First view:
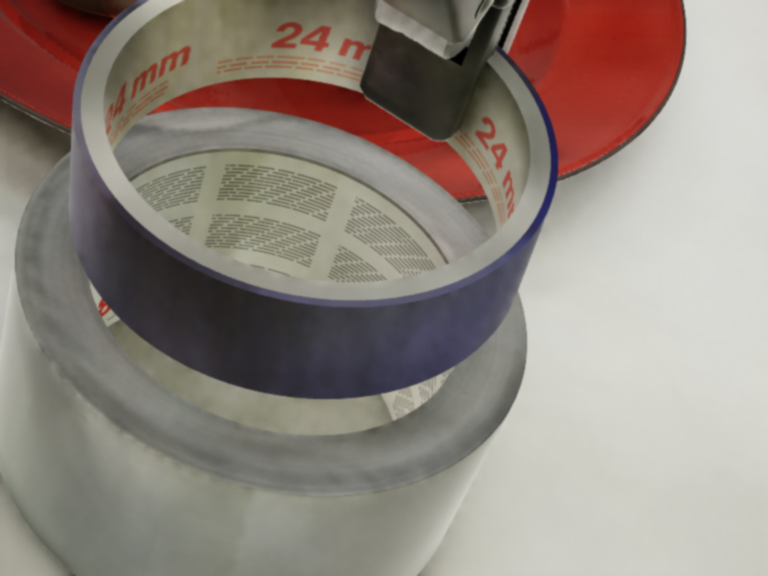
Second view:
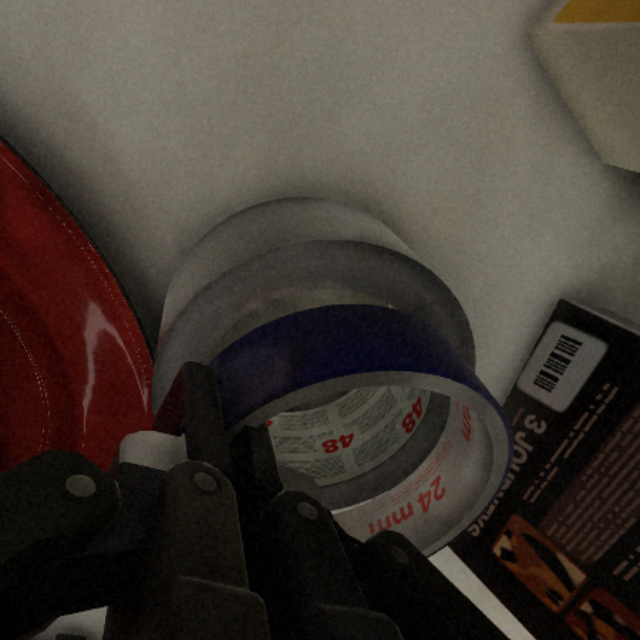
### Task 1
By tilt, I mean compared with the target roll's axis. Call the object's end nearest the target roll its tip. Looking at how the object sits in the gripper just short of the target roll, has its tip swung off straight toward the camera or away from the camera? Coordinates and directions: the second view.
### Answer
Its tip has swung 7° toward the camera.
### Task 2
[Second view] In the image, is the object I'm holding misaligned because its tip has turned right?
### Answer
No
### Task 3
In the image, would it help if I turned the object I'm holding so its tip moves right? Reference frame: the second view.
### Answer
Yes
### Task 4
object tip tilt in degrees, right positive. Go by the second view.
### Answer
-2
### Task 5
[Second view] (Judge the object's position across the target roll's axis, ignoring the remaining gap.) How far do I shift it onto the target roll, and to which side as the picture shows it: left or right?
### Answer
1.0 mm to the right
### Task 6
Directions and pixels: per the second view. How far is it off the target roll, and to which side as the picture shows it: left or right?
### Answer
1.0 mm to the left
